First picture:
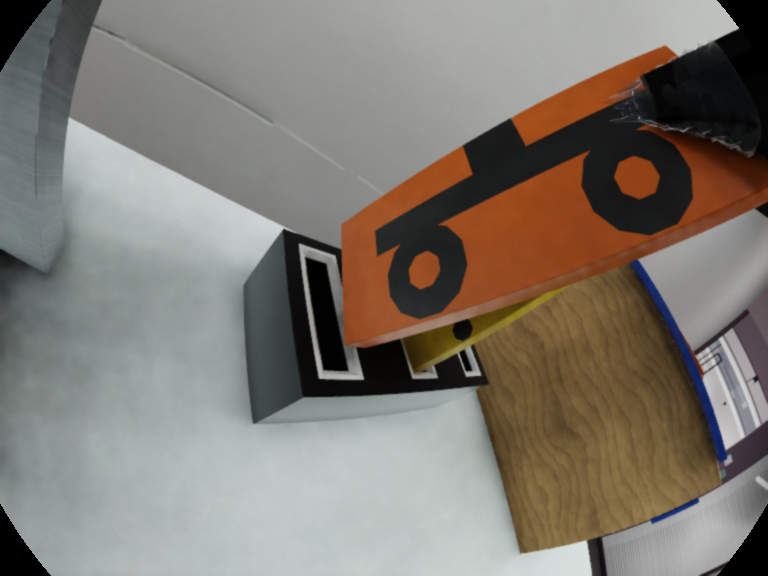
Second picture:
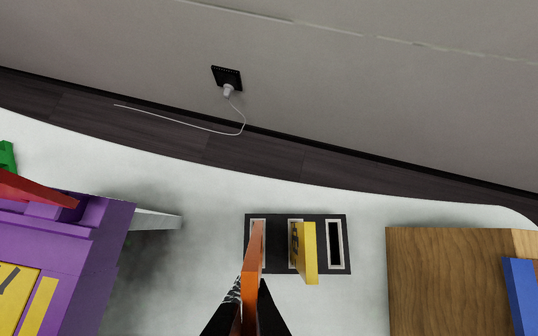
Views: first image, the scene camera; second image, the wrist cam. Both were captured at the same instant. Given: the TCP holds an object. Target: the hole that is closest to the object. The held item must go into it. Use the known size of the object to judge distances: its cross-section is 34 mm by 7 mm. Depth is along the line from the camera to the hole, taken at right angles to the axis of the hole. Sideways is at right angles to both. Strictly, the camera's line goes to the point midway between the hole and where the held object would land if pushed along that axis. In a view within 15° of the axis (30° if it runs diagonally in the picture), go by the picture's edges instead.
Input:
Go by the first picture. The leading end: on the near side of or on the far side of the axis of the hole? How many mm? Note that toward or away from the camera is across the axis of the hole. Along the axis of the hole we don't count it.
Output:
far side, 2.5 mm

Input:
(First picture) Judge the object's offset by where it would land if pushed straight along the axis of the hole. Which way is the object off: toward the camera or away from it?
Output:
Away from the camera, 2.5 mm.

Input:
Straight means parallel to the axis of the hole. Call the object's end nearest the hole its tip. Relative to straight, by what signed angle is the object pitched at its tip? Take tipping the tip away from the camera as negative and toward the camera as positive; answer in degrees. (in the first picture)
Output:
-9°

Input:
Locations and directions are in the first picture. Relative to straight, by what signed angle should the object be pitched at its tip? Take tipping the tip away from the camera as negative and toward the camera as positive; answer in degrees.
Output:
+9°

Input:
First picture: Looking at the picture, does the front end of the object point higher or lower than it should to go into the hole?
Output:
higher

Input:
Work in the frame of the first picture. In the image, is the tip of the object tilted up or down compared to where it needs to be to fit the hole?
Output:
up

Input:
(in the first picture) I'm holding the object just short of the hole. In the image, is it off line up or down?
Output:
up

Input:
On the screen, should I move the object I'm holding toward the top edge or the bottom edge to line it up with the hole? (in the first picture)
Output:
bottom

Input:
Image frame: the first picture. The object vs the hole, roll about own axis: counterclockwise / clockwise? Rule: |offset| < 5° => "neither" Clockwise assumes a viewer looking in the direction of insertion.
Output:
neither
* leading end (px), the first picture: (351, 282)
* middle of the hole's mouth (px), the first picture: (327, 307)
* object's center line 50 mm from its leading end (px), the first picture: (537, 192)
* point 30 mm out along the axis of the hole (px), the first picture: (406, 239)
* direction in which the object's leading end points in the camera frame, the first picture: [-0.72, 0.31, 0.62]
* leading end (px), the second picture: (258, 240)
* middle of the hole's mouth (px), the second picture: (257, 242)
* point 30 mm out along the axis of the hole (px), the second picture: (255, 245)
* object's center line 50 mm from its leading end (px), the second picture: (255, 267)
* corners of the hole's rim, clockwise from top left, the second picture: (252, 220), (263, 220), (262, 266), (250, 265)
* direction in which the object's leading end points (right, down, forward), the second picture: [-0.01, 0.03, 1.00]
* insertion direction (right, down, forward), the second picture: [0.00, 0.27, 0.96]
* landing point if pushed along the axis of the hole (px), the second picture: (259, 240)
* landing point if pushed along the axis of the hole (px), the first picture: (330, 301)
